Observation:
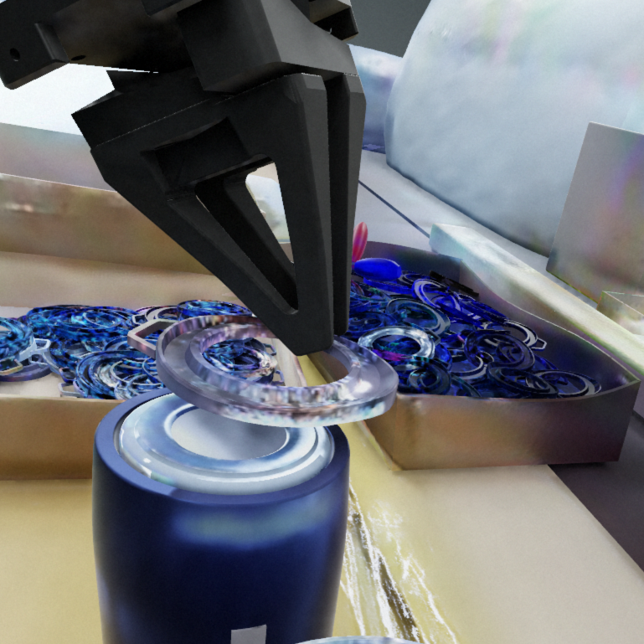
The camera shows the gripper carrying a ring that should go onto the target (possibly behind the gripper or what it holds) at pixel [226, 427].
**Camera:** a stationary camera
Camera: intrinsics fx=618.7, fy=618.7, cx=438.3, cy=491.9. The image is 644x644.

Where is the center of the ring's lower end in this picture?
[270, 372]
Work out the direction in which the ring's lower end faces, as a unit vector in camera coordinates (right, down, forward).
[-0.21, 0.82, 0.53]
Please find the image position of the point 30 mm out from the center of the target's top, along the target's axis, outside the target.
[229, 331]
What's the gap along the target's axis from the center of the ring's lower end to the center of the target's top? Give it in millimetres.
9.8 mm
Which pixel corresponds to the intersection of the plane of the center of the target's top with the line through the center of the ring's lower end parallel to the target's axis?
[268, 399]
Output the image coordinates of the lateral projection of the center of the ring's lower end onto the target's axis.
[227, 397]
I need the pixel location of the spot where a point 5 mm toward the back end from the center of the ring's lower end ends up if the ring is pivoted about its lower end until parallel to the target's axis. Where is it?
[271, 357]
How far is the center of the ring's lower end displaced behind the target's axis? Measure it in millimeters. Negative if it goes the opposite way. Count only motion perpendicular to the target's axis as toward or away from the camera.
20.8
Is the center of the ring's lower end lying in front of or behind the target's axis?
behind
